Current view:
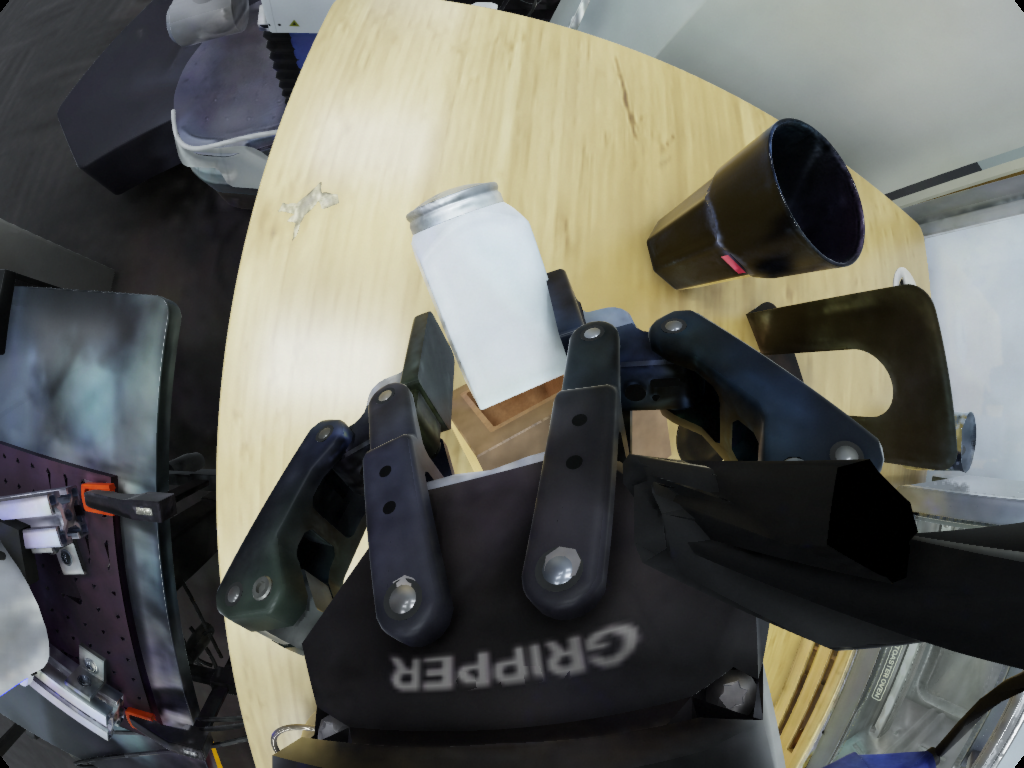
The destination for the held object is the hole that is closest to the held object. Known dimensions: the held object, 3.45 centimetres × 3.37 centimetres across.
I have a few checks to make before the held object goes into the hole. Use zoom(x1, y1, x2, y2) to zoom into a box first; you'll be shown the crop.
zoom(310, 110, 770, 570)
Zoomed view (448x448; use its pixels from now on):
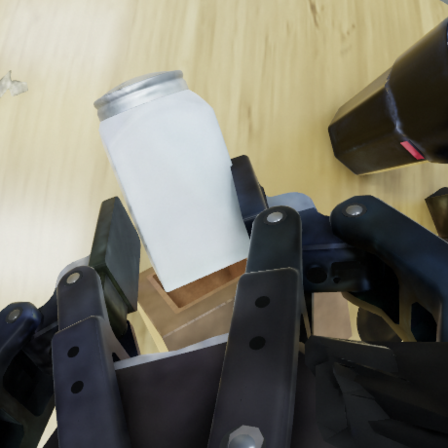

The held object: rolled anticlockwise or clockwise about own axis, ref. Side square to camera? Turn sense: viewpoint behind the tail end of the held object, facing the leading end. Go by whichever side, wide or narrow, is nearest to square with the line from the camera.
anticlockwise

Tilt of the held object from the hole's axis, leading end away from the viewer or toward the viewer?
toward

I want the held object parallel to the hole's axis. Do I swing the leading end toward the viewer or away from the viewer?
away

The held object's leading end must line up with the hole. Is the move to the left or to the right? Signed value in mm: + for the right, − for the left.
-1.9

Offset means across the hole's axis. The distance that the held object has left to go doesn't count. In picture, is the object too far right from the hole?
Yes

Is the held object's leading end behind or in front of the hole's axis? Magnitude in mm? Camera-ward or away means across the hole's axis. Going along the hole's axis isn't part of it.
23.8 mm in front

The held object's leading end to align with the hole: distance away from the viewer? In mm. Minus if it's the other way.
+23.8

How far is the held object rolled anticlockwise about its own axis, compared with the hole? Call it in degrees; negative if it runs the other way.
-7

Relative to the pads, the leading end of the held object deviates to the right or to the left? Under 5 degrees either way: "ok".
ok

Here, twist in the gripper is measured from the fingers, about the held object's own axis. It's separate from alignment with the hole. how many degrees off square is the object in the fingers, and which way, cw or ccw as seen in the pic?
18° ccw

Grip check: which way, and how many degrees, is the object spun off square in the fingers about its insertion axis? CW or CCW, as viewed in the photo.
CCW 18°

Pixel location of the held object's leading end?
(201, 258)

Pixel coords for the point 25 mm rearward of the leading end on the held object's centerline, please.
(178, 195)

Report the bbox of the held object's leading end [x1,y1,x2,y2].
[151, 230, 261, 293]

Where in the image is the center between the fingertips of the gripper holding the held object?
(182, 199)

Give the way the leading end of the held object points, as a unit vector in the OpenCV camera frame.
[0.33, 0.87, 0.36]

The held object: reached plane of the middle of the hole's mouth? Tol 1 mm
no

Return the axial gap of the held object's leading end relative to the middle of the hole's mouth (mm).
18.1

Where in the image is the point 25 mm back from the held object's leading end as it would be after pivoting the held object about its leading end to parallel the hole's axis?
(178, 197)

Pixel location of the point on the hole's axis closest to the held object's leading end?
(187, 235)
